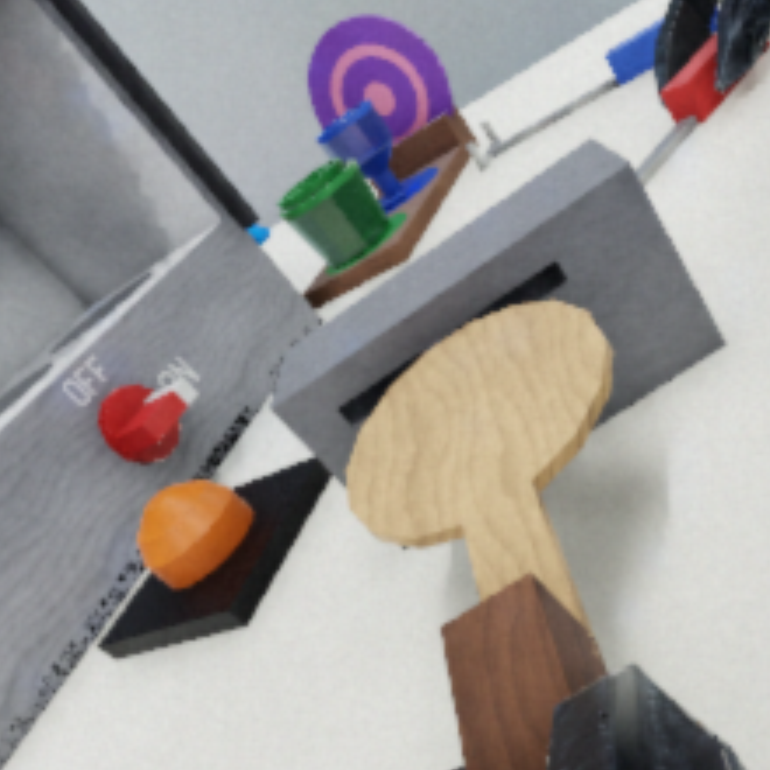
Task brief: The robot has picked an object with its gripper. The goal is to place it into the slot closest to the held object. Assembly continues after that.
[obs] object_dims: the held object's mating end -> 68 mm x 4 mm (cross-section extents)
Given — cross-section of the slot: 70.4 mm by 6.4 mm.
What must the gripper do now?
Swing the object's rear end 2.2° to the left and 7.5° toward the viewer, pivoting on its leading end. Move the object 2.5 mm away from the viewer. Then slide it straight in.
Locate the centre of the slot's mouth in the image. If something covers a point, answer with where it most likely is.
[450, 345]
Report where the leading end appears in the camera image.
[450, 343]
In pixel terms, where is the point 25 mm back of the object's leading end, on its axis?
[466, 393]
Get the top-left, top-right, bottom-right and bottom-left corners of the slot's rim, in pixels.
[336, 409], [555, 260], [568, 280], [351, 426]
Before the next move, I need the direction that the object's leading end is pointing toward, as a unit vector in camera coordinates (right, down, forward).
[-0.22, -0.58, 0.78]
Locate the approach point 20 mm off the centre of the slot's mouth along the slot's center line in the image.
[457, 375]
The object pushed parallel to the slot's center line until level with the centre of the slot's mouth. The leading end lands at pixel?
[449, 337]
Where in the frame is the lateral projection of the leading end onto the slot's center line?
[452, 352]
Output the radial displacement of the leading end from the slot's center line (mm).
2.5
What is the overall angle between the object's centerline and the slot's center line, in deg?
7.8
